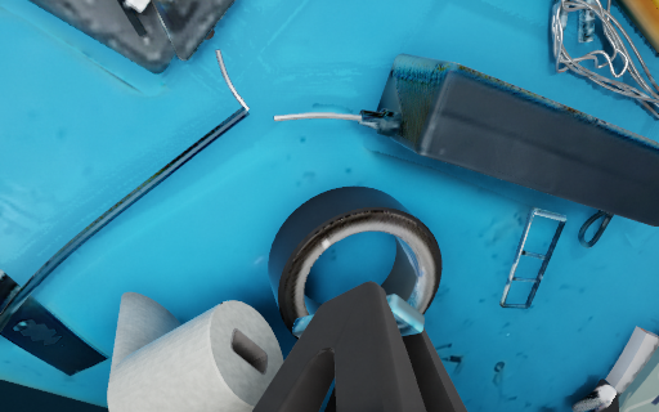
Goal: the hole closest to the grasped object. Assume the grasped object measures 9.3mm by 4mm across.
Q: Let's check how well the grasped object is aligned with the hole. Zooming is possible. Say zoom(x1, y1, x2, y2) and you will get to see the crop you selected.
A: zoom(140, 102, 450, 412)
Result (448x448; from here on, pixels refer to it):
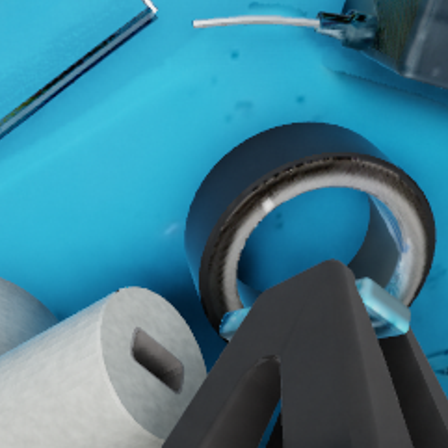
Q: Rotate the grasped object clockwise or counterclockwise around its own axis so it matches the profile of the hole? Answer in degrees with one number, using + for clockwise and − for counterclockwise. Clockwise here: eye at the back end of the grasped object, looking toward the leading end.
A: 3
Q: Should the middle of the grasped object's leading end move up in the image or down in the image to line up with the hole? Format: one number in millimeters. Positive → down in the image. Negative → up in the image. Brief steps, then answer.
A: Leading end at (241, 337), hole at (158, 360)
Gap along the axis ≈ 15.5 mm
Pushed straight in, it lands at (163, 376)
Its miss has a component of 15.9 px down in the image
Scale that way ≈ 6.45 px/mm
Offset = 15.9 / 6.45 = 2.5 mm
=> -2.5
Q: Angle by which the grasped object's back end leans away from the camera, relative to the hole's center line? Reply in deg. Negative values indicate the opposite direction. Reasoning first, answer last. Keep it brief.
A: If it were straight, the grasped object would be seen about 61° from end-on
It's seen about 40° from end-on
Its back end leans 61 - 40 = 21° towards the camera, so its leading end points away from the camera
=> -21
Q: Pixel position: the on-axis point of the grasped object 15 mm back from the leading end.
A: (310, 322)
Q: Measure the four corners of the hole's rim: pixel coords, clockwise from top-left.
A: (137, 326), (183, 364), (179, 395), (130, 356)
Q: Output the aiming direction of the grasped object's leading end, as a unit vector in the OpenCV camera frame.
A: [-0.66, 0.30, 0.68]
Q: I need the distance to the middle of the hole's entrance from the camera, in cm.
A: 12.7 cm
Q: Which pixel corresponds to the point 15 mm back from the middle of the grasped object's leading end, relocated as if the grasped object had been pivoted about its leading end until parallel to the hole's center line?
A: (323, 296)
